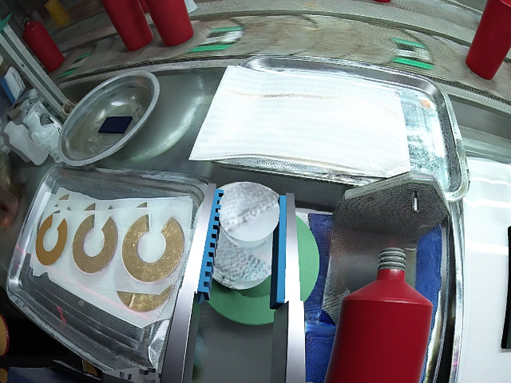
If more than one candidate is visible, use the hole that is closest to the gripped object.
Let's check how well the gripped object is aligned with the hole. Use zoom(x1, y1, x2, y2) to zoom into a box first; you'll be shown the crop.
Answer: zoom(130, 123, 390, 383)
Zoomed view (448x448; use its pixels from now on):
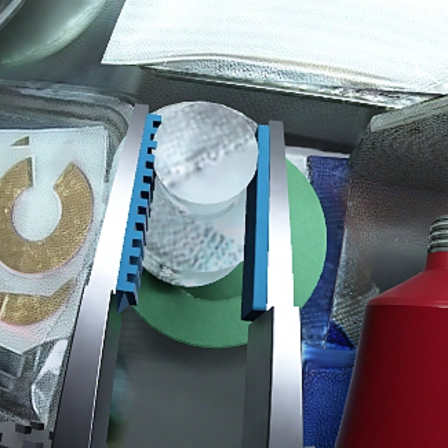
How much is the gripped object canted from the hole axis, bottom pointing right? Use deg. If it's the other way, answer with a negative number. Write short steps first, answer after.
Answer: Bottom at [189, 223]
50 mm back along its center line: [194, 202]
If it were straight, that would be at [164, 194]
The difference has a component of 29.5 px right
At about 2.59 px/mm, that's 29.5 / 2.59 = 11.4 mm
Its tail end leans asin(11.4 / 50) = 13° that way, so its bottom points left
Answer: -13
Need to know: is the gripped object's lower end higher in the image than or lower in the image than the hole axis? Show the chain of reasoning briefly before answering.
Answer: Bottom at [189, 223], hole at [214, 237]
Gap along the axis ≈ 15.2 mm
Pushed straight in, it lands at [195, 230]
Its miss has a component of 7.5 px up in the image
Scale that way ≈ 1.88 px/mm
Offset = 7.5 / 1.88 = 4.0 mm
Answer: Higher
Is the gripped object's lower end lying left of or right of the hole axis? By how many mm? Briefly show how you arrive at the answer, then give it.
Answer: Bottom at [189, 223], hole at [214, 237]
Gap along the axis ≈ 15.2 mm
Pushed straight in, it lands at [195, 230]
Its miss has a component of 19.7 px left
Scale that way ≈ 1.92 px/mm
Offset = 19.7 / 1.92 = 10.3 mm
Answer: Left, 10.3 mm
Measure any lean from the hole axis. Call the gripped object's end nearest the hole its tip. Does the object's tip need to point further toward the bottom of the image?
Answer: Yes
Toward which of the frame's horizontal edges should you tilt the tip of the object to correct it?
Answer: Toward the bottom edge
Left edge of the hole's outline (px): [152, 238]
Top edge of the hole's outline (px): [215, 177]
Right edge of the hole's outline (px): [279, 234]
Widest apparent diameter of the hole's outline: 127 px
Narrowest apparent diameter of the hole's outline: 122 px
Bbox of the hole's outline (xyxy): [152, 177, 279, 300]
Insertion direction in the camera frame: [0.14, 0.44, 0.89]
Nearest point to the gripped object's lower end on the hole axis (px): [210, 231]
